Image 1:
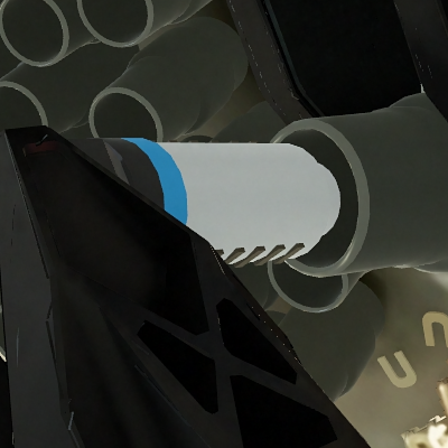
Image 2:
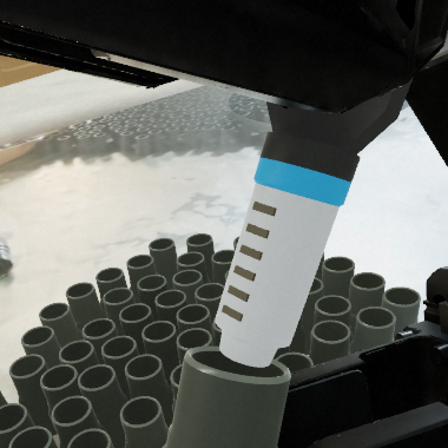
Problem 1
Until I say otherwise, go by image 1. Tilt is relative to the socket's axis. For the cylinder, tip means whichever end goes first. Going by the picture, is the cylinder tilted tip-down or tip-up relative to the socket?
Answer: tip-down
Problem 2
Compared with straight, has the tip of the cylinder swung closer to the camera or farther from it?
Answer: farther
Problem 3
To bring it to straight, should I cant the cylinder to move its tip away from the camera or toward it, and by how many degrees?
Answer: Tip toward the camera, 9°
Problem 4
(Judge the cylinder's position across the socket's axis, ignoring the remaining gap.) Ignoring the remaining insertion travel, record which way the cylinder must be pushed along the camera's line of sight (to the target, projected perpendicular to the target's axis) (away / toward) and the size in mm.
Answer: Away, 2.6 mm
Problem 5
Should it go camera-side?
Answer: No.
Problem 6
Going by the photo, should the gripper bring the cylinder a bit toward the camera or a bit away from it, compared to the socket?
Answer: A bit away from the camera, 2.6 mm.
